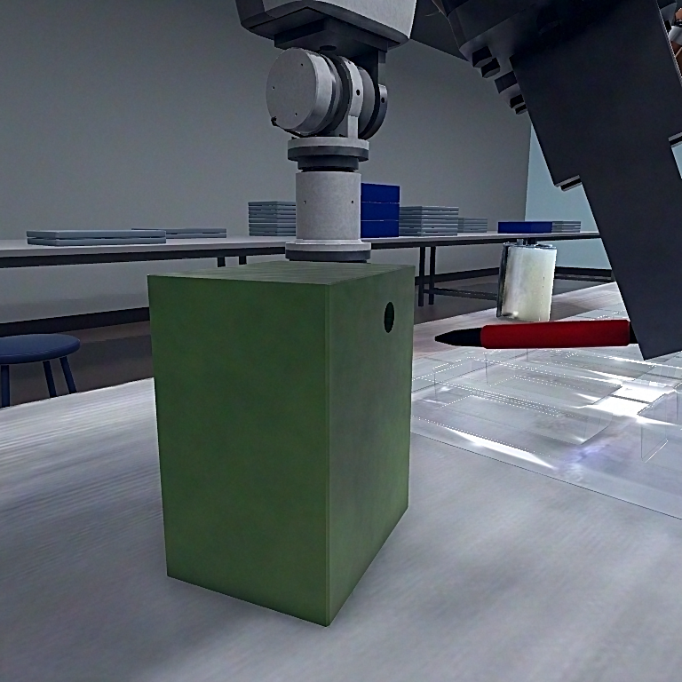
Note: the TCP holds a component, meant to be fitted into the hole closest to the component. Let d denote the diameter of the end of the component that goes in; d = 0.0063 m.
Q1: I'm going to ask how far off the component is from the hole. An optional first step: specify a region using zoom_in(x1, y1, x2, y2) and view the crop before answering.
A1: zoom_in(360, 200, 630, 470)
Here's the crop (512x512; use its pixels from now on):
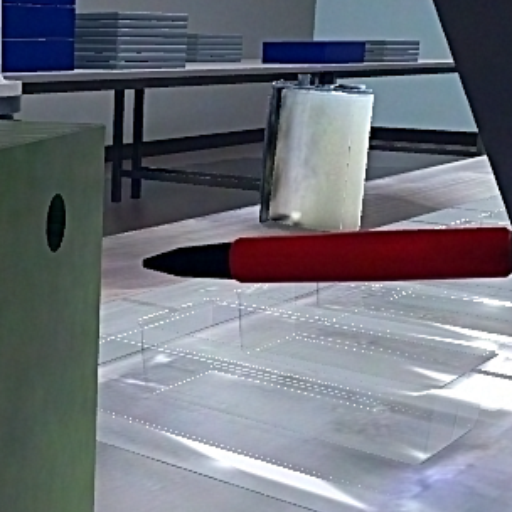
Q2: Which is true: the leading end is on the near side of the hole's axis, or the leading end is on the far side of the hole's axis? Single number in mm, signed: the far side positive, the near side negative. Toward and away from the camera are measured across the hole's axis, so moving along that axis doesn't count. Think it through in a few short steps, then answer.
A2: Leading end at (143, 263), hole at (56, 223)
Gap along the axis ≈ 13.1 mm
Pushed straight in, it lands at (51, 255)
Its miss has a component of 2.2 px to the near side
Scale that way ≈ 2.32 px/mm
Offset = 2.2 / 2.32 = 0.9 mm
Answer: -0.9
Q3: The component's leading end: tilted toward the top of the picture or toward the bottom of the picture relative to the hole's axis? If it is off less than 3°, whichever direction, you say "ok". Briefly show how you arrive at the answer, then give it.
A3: Leading end at (143, 263)
30 mm back along its center line: (382, 256)
If it were straight, that would be at (382, 284)
The difference has a component of 27.7 px toward the top of the picture
At about 8.17 px/mm, that's 27.7 / 8.17 = 3.4 mm
Its rear end leans asin(3.4 / 30) = 7° that way, so its leading end points toward the bottom of the picture
Answer: down
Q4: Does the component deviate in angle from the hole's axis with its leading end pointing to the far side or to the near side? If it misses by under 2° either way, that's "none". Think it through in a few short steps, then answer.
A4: If it were straight, the component would be seen about 76° from end-on
It's seen about 73° from end-on
Its rear end leans 76 - 73 = 3° to the near side, so its leading end points to the far side
Answer: far side
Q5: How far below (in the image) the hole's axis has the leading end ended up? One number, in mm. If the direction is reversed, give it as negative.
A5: 4.6
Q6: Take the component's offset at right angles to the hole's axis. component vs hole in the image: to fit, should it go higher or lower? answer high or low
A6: high
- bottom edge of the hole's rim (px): (53, 252)
